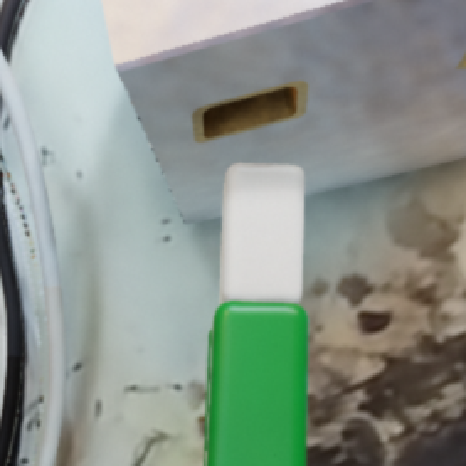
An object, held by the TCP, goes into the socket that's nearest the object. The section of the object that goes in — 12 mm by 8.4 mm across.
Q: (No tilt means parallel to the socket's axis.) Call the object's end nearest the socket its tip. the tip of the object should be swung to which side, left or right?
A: left
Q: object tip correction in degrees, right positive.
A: -12
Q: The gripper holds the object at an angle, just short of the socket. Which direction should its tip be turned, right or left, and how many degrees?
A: Left, 12 degrees
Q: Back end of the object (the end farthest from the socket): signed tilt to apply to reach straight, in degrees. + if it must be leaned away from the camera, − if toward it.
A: 9°
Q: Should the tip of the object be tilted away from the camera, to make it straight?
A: No
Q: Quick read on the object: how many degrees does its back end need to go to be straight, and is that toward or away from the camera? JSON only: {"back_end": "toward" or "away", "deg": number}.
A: {"back_end": "away", "deg": 9}
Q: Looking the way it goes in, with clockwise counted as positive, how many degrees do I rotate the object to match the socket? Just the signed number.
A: -7
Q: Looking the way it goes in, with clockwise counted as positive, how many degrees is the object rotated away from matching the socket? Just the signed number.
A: +7
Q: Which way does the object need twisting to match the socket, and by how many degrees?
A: Counterclockwise, 7°
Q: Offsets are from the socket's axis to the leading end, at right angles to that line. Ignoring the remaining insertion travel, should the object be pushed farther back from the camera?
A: Yes.
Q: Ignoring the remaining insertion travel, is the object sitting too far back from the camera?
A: No.
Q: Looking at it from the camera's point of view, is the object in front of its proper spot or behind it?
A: front
